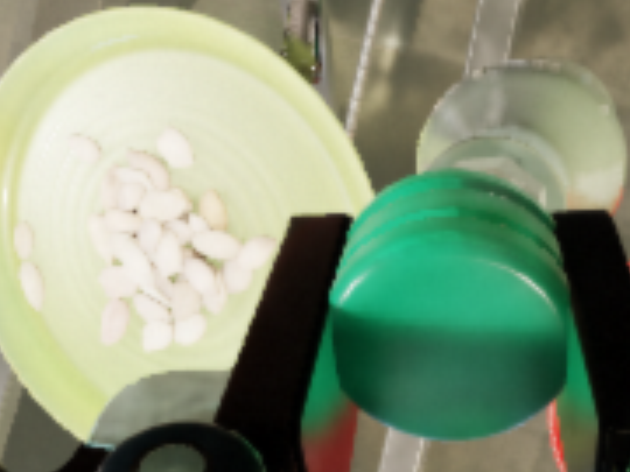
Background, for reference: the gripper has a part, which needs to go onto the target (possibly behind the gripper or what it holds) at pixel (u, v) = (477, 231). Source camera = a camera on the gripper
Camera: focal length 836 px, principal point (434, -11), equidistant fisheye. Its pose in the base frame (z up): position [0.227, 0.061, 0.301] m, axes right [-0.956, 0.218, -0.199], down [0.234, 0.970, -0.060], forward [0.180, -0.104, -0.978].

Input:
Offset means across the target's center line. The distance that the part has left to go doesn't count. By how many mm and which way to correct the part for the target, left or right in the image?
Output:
2.2 mm left
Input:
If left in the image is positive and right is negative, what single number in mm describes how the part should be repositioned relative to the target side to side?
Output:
+2.2 mm
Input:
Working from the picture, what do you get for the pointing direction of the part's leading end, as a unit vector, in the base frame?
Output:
[0.09, -0.27, -0.96]
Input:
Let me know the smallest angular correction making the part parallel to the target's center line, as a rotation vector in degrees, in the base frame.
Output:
[16, 5, 0]
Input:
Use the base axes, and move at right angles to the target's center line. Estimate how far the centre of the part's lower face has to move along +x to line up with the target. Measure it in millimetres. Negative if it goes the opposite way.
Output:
+2.9
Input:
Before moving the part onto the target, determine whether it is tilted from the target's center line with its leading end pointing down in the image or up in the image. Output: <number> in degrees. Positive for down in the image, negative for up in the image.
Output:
-14.0
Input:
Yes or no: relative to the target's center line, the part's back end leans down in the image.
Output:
Yes
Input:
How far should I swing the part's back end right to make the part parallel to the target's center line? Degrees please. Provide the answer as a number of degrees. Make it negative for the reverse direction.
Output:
-8.6
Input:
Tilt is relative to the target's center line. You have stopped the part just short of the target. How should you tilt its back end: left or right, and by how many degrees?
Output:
Left, 8.6°
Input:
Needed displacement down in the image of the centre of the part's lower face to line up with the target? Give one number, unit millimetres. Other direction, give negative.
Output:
+3.1
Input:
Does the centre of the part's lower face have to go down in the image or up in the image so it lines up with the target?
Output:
Down
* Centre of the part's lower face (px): (454, 269)
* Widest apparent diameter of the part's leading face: 225 px
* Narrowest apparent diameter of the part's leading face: 192 px
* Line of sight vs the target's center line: 15.5°
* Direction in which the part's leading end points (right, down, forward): [0.04, -0.18, 0.98]
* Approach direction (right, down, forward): [0.20, 0.06, 0.98]
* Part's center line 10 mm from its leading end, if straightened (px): (437, 294)
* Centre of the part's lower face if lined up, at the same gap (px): (435, 293)
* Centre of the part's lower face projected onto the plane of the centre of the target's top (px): (492, 212)
